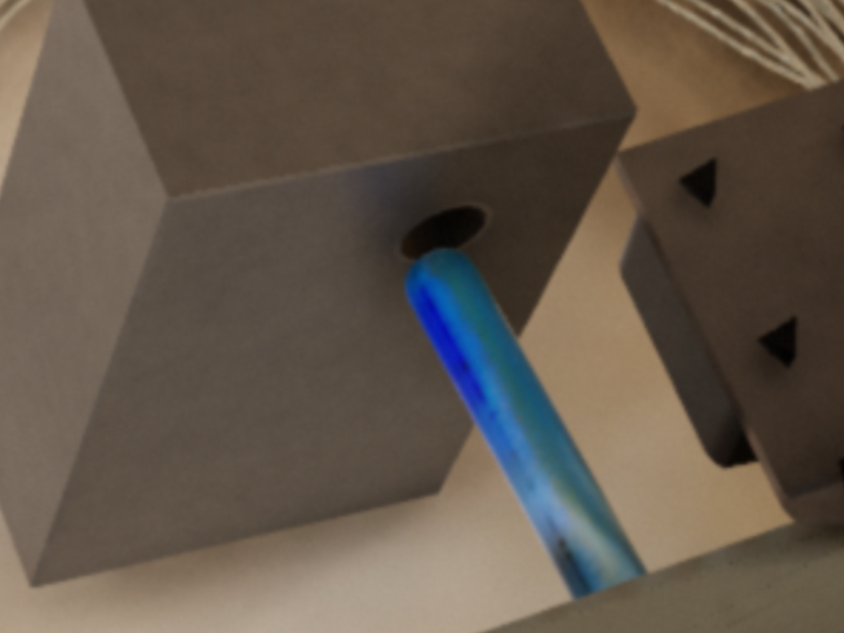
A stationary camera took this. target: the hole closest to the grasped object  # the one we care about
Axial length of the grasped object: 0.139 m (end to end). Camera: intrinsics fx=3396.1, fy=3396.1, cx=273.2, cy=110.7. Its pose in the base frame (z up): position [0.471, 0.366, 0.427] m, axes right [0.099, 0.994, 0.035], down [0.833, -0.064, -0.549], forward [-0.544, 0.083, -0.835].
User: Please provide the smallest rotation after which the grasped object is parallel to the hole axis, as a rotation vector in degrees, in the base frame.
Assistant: [-2, 8, 0]
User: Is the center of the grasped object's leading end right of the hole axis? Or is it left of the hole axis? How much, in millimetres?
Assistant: left, 2.9 mm
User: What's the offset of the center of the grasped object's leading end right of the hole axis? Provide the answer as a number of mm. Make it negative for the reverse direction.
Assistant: -2.9
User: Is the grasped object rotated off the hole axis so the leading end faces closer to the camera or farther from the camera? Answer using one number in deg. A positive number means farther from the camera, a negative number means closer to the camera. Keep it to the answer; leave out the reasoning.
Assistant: 8
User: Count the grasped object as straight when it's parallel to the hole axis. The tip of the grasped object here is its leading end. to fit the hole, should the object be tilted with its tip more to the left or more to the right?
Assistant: right
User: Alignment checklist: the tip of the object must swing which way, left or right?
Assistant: right
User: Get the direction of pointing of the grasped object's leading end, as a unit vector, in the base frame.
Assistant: [-0.95, -0.27, -0.15]
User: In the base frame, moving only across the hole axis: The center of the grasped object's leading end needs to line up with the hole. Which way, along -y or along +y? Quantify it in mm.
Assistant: +y, 2.8 mm
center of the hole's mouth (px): (443, 233)
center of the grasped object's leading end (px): (431, 264)
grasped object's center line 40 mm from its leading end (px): (570, 517)
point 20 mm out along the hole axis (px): (508, 368)
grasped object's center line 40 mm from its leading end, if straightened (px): (564, 544)
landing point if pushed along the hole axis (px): (421, 241)
